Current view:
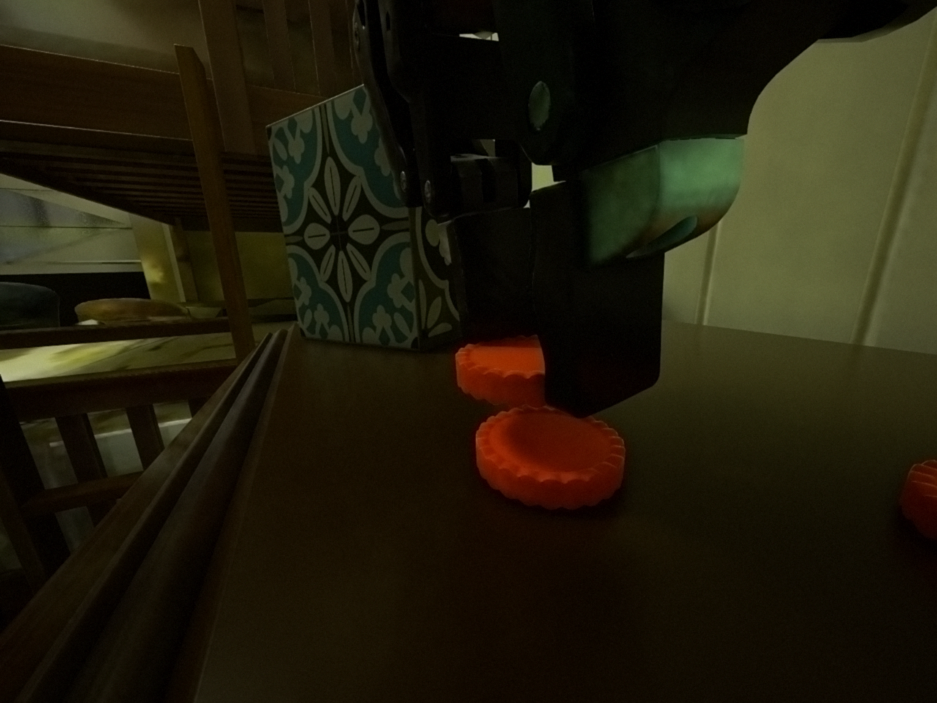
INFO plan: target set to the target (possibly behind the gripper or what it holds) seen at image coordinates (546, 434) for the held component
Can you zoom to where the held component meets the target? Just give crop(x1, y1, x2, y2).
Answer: crop(380, 300, 710, 630)
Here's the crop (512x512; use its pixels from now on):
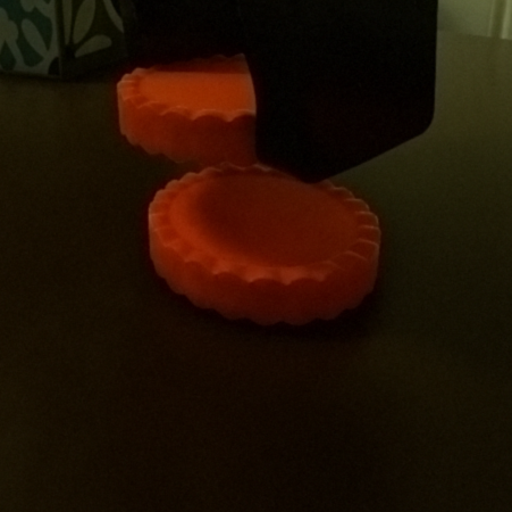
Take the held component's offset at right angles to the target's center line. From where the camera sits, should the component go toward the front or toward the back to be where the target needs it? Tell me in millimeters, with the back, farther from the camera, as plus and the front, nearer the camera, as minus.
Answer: -3.4 mm
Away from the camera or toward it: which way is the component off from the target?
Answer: away
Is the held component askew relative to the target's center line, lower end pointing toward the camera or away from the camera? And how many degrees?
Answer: Away, 1 degree
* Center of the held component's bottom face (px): (228, 122)
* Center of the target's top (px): (258, 208)
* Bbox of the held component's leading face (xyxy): [120, 90, 345, 169]
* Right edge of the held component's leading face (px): (343, 124)
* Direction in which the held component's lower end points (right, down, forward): [0.05, 0.96, 0.26]
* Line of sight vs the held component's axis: 70 degrees
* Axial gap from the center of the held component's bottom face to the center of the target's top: 11.9 mm
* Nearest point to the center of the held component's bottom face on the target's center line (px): (260, 131)
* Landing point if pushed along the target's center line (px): (227, 195)
